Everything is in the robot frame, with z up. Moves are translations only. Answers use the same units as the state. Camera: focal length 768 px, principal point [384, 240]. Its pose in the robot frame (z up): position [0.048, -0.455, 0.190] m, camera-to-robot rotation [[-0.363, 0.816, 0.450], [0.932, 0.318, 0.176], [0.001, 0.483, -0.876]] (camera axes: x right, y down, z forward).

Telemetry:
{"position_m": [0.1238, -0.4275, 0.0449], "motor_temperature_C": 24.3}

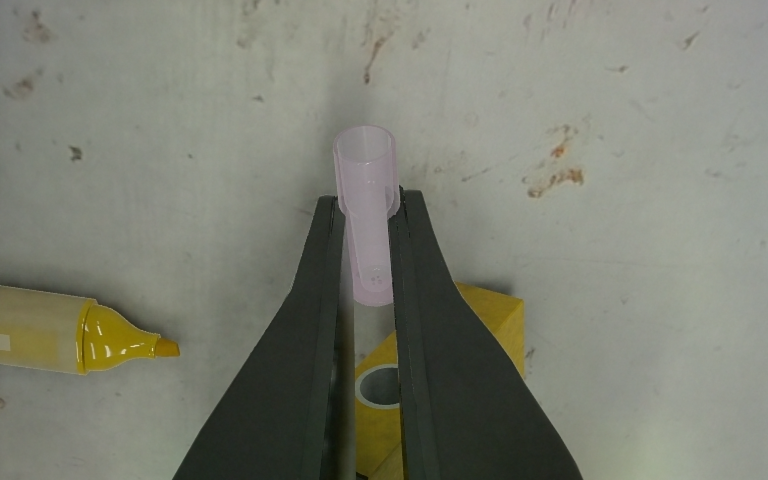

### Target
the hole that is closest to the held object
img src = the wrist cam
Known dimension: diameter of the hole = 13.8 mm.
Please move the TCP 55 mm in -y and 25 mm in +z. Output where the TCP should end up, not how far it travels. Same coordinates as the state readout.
[0.1238, -0.4825, 0.0699]

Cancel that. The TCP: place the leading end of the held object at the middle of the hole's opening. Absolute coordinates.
[0.1497, -0.4145, 0.0449]
